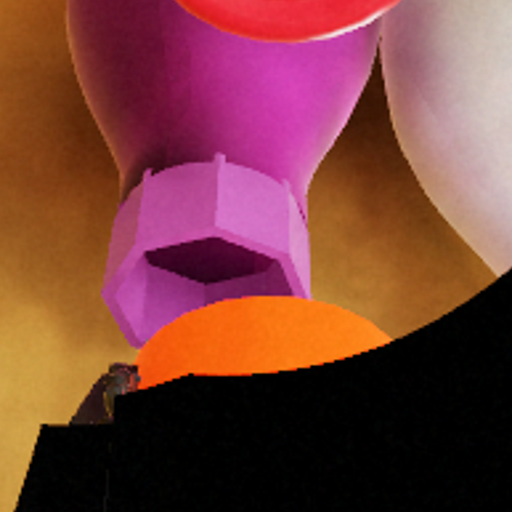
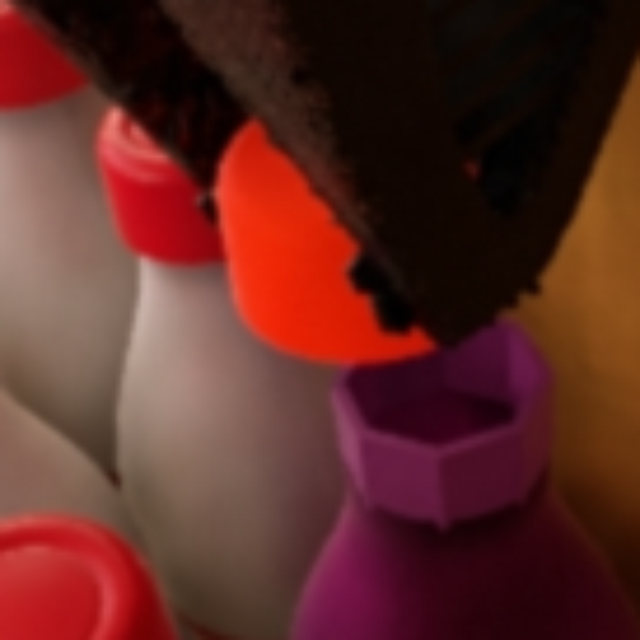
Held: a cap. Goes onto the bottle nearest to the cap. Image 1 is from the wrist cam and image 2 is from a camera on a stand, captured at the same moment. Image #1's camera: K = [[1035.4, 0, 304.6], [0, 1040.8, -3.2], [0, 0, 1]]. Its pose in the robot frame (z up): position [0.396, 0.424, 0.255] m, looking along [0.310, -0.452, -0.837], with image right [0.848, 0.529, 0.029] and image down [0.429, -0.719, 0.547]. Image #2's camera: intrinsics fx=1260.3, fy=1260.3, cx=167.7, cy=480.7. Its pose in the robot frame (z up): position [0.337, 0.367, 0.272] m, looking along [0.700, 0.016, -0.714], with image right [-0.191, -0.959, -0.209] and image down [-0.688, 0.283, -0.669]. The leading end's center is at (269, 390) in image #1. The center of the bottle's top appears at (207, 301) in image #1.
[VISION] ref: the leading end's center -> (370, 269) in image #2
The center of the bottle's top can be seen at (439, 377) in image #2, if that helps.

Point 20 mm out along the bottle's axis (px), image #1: (197, 456)
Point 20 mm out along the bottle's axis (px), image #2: (428, 235)
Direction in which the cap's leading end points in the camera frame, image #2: [0.20, 0.67, 0.71]
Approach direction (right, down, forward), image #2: [0.21, 0.67, 0.71]
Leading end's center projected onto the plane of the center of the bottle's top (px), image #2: (381, 359)
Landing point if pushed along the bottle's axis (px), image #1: (269, 292)

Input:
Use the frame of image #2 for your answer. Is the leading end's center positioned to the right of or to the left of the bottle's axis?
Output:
Left

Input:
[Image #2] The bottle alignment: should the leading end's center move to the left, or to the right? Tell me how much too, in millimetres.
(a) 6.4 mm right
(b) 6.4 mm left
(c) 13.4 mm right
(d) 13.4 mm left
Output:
a

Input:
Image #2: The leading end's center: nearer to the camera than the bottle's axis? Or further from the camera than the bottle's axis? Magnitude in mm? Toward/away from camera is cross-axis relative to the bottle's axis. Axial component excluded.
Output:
Further, 4.1 mm

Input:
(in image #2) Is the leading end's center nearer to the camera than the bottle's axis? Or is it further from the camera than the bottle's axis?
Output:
Further

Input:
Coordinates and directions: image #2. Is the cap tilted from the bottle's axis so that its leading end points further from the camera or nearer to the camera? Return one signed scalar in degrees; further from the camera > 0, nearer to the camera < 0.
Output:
0

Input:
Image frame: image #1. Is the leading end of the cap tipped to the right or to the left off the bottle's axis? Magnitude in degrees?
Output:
0°
